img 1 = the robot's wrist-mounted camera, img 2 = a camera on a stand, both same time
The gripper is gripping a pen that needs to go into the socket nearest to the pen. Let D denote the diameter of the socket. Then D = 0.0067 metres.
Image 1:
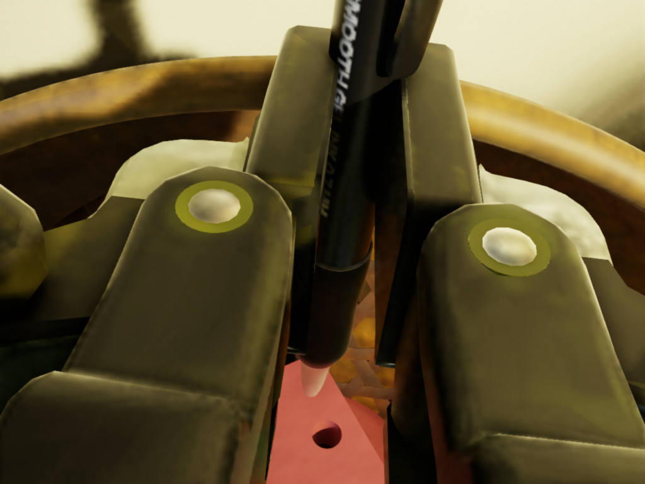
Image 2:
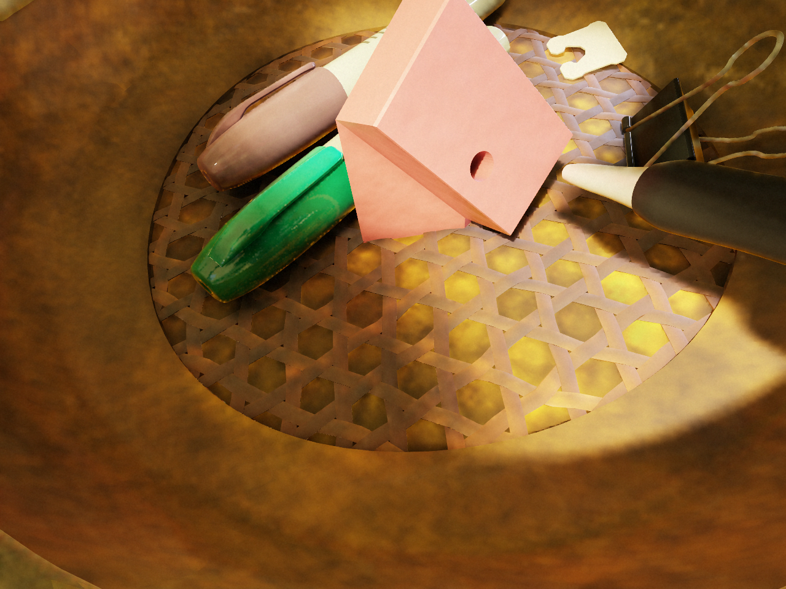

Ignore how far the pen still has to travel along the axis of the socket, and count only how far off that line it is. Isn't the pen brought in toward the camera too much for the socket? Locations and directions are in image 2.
No
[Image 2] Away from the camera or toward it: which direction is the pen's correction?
Toward the camera.
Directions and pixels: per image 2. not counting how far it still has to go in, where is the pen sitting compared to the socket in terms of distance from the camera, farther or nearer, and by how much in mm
farther, 3.9 mm
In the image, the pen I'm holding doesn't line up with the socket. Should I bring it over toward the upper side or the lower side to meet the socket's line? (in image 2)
lower
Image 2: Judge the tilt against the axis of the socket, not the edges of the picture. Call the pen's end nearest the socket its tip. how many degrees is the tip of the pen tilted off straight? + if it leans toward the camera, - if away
-2°
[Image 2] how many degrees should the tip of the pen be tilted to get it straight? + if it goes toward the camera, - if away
+2°
